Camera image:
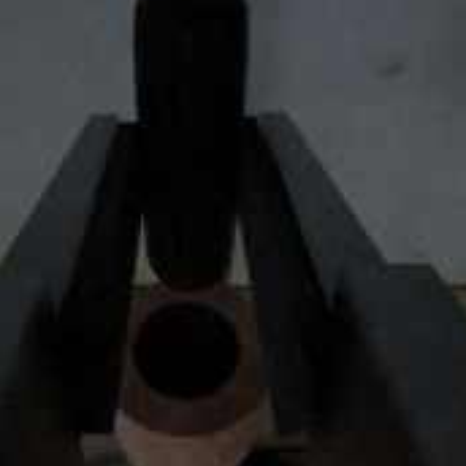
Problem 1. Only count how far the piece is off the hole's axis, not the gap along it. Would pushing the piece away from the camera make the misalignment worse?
Yes
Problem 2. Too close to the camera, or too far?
Too far.
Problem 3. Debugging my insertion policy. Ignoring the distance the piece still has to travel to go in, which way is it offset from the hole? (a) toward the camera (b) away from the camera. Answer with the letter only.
b
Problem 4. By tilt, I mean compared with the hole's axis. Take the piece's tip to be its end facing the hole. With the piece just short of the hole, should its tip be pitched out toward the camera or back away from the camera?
Out toward the camera
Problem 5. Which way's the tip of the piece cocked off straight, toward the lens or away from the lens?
Away
